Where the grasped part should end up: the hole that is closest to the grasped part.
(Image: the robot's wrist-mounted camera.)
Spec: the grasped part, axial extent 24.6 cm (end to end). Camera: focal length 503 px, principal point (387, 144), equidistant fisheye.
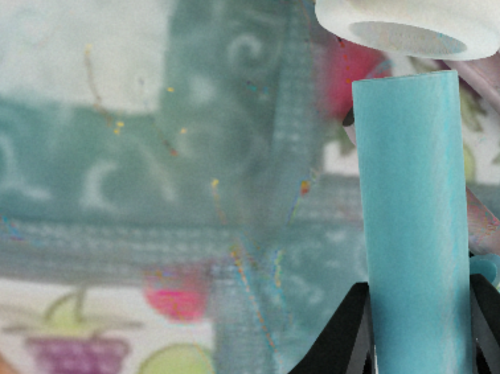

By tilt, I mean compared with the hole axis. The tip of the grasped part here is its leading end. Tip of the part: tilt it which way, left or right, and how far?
14.2° to the right
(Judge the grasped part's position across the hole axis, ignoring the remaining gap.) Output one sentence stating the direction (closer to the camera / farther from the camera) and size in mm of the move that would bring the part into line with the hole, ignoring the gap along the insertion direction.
Move it 6 mm closer to the camera.
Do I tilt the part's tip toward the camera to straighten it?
No.
